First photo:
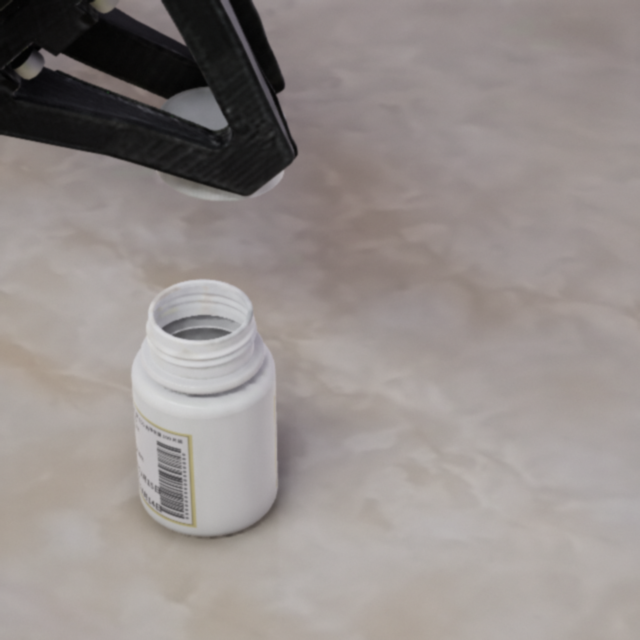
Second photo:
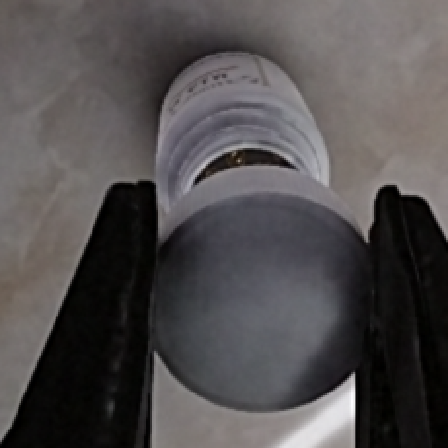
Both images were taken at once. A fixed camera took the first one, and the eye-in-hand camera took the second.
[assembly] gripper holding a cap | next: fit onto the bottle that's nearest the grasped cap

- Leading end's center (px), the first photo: (219, 166)
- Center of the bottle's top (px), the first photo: (200, 310)
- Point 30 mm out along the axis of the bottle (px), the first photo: (195, 204)
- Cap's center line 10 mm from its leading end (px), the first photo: (221, 128)
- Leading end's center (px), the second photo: (258, 270)
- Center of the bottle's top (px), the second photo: (249, 208)
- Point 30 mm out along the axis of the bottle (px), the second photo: (263, 282)
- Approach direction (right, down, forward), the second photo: [-0.05, -0.40, 0.91]
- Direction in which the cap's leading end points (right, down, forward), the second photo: [-0.02, -0.33, 0.94]
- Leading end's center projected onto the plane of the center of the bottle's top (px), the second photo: (240, 176)
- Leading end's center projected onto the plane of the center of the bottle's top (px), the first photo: (225, 304)
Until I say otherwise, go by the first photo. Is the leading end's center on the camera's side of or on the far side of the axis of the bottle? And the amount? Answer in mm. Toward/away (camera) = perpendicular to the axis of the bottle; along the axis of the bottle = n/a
2 mm to the far side
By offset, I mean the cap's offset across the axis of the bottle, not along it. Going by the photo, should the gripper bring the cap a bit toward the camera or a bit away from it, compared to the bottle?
A bit toward the camera, 2 mm.
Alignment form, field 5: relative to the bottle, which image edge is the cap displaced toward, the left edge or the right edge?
Right edge
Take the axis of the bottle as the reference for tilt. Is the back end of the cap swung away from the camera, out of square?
Yes
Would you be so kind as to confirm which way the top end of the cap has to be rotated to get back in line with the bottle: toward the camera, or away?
Toward
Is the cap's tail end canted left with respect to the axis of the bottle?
No
